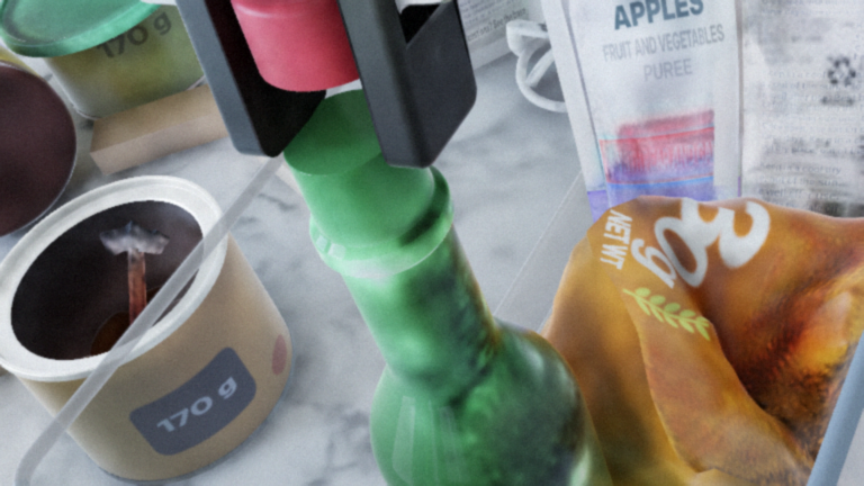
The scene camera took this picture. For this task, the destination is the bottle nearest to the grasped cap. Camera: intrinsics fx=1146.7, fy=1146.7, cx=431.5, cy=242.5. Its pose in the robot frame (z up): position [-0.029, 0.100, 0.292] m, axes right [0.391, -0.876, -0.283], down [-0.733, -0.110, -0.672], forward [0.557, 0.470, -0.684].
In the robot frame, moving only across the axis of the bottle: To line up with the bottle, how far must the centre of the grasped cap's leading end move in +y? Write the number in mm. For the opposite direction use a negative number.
3.5

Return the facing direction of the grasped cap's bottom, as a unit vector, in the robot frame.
[-0.08, 0.03, -1.00]

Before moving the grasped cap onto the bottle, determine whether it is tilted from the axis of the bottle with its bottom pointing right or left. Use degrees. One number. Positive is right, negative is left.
-4.0

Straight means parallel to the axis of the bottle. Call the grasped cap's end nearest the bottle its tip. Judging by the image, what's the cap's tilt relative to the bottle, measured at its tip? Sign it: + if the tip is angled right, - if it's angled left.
-4.0°

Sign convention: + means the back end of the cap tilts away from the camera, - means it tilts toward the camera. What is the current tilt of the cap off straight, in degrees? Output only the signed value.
+2.3

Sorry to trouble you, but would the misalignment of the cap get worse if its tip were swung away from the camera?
No

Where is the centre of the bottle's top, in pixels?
(342, 130)

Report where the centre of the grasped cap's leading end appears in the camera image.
(333, 45)

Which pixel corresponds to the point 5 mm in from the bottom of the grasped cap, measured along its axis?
(323, 18)

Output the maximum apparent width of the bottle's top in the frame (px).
129

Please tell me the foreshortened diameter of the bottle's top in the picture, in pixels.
76

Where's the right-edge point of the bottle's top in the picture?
(401, 104)

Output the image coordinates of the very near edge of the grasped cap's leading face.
(351, 83)

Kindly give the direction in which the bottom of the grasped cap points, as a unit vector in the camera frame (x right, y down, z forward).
[0.23, 0.72, 0.65]

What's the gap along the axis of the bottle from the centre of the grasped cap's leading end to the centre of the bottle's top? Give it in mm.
15.9 mm
